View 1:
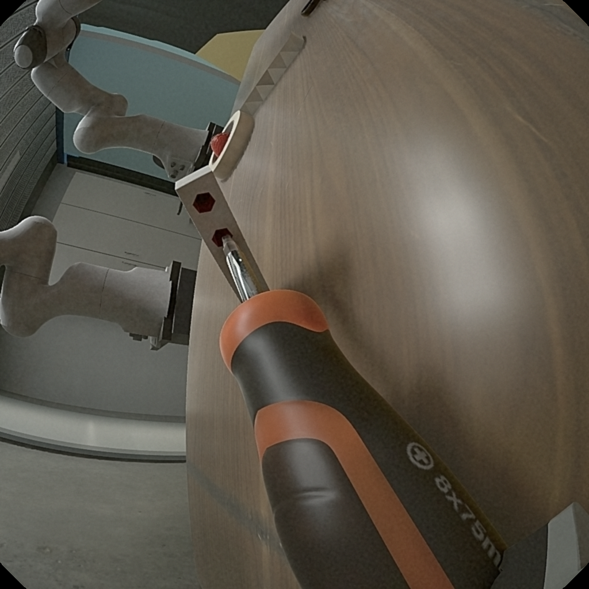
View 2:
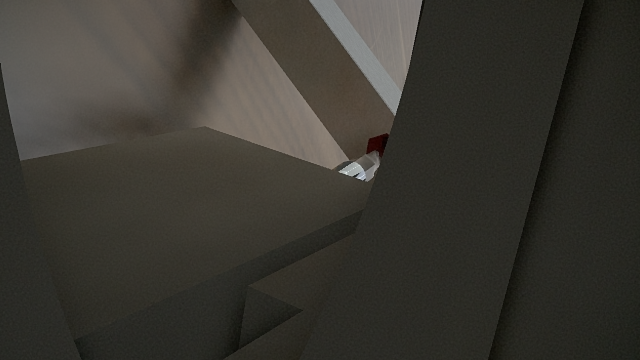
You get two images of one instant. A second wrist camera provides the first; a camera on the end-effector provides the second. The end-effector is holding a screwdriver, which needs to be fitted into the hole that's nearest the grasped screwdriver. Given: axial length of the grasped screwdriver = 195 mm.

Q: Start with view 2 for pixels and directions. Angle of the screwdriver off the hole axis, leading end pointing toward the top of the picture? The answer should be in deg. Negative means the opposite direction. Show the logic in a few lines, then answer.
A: Leading end at (377, 157)
10 mm back along its center line: (367, 164)
If it were straight, that would be at (367, 165)
The difference has a component of 0.3 px toward the top of the picture
At about 3.51 px/mm, that's 0.3 / 3.51 = 0.1 mm
Its back end leans asin(0.1 / 10) = 1° that way, so its leading end points toward the bottom of the picture
Answer: -1
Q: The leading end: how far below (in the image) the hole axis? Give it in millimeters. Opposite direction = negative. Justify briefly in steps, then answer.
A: Leading end at (377, 157), hole at (383, 152)
Gap along the axis ≈ 1.7 mm
Pushed straight in, it lands at (379, 155)
Its miss has a component of 4.1 px toward the bottom of the picture
Scale that way ≈ 3.36 px/mm
Offset = 4.1 / 3.36 = 1.2 mm
Answer: 1.2
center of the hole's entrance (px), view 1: (222, 237)
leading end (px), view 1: (225, 237)
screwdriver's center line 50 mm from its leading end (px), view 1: (250, 289)
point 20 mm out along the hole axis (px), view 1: (229, 253)
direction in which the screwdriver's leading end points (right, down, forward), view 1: [-0.39, -0.56, 0.74]
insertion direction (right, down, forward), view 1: [-0.38, -0.55, 0.74]
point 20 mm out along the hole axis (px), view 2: (363, 168)
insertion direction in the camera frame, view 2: [0.35, -0.25, 0.91]
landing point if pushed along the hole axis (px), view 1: (225, 235)
